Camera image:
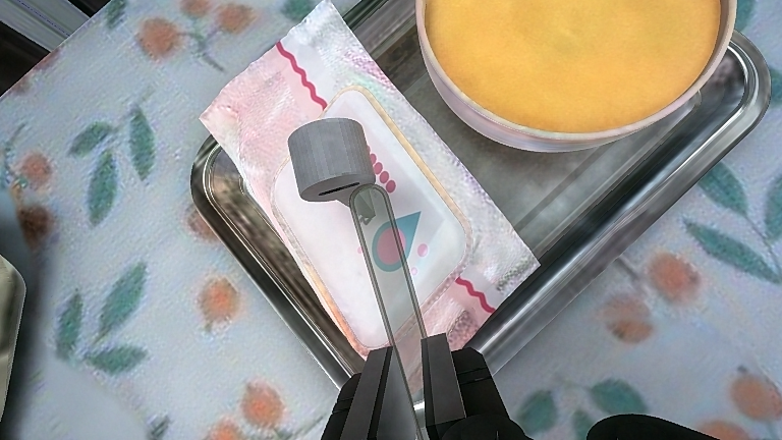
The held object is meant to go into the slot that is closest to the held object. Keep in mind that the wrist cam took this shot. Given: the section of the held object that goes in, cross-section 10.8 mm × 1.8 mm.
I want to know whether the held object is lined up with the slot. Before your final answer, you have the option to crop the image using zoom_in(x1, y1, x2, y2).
zoom_in(290, 140, 460, 310)
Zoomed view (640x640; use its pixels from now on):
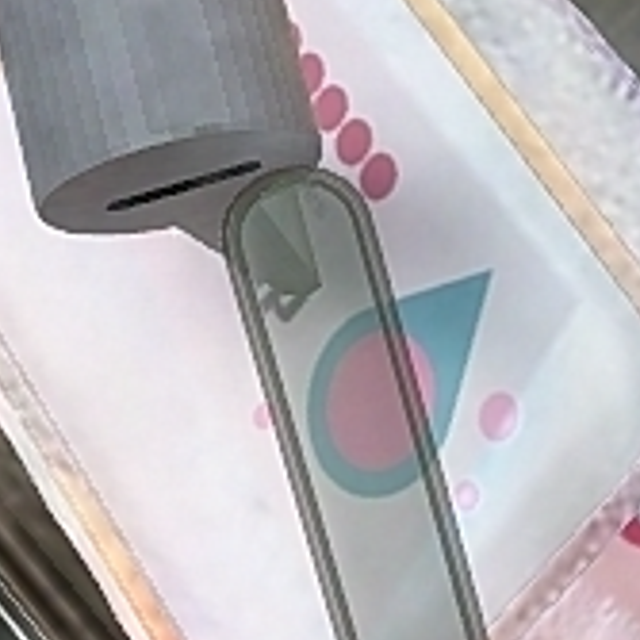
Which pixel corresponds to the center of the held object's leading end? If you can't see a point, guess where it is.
x=278, y=168
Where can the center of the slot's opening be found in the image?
x=183, y=186
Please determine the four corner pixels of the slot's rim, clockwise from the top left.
x=101, y=205, x=257, y=159, x=264, y=168, x=112, y=213
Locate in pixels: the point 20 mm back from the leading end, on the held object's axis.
x=356, y=442
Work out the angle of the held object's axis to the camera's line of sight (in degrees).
84 degrees
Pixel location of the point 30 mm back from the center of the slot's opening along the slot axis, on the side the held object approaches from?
x=288, y=610
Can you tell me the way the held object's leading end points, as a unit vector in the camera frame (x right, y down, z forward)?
[-0.27, -0.96, -0.01]
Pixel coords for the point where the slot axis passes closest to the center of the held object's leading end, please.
x=185, y=193
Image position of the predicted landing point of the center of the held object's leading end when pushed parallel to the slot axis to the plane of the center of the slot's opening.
x=277, y=161
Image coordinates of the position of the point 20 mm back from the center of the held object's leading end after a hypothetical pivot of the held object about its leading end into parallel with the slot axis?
x=351, y=444
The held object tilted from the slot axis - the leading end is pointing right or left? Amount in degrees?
left, 1 degree
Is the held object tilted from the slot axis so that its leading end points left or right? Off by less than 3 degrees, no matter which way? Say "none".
none
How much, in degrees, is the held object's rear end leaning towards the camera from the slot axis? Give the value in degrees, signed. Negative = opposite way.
-10
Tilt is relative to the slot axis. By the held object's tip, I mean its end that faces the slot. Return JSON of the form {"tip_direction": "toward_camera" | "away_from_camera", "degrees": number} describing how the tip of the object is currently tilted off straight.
{"tip_direction": "toward_camera", "degrees": 10}
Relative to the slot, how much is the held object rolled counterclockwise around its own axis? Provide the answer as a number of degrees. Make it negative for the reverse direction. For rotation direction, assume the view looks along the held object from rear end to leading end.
-15
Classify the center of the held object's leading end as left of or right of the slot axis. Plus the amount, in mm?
right, 6.8 mm
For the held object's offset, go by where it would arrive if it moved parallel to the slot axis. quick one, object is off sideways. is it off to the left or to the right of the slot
to the right
